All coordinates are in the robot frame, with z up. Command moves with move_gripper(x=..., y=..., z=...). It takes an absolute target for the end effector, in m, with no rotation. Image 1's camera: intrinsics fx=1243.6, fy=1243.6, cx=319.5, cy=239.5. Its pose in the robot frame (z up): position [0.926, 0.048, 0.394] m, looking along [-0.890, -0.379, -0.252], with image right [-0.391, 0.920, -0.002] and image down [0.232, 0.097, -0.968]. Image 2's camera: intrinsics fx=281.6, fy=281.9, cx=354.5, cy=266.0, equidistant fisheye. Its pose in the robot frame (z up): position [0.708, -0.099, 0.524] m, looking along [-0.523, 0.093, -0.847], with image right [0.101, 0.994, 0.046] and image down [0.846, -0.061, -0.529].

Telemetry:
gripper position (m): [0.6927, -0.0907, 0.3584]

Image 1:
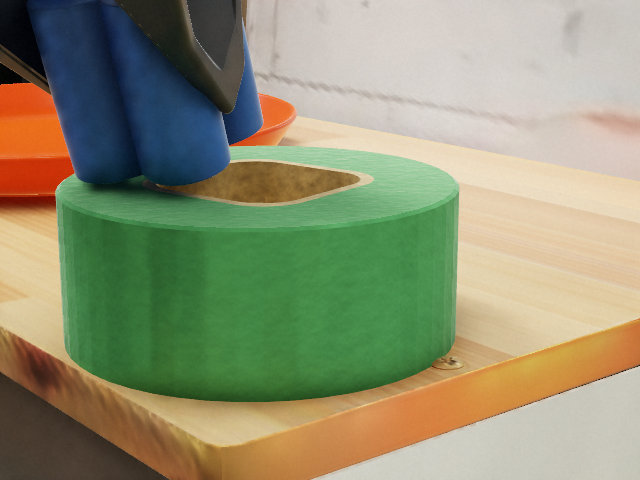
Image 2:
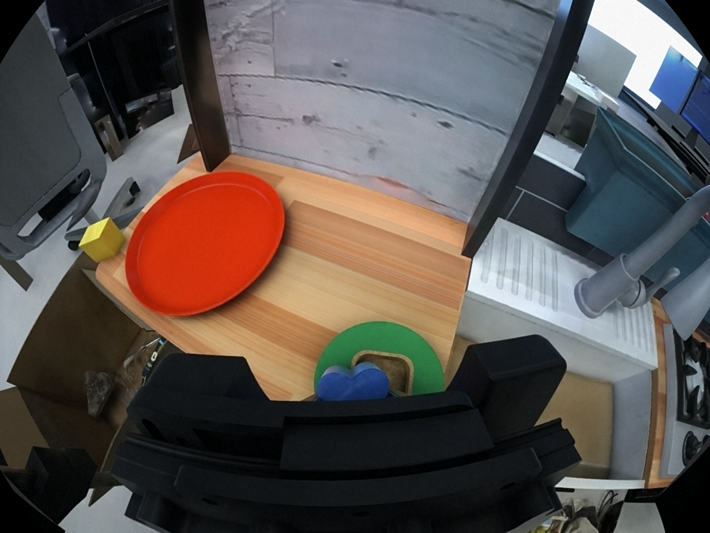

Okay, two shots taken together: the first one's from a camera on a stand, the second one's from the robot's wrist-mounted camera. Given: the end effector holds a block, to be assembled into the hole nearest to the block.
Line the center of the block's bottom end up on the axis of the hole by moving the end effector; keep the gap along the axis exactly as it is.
move_gripper(x=0.6876, y=-0.0716, z=0.3584)
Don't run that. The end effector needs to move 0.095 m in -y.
move_gripper(x=0.6927, y=-0.1857, z=0.3584)
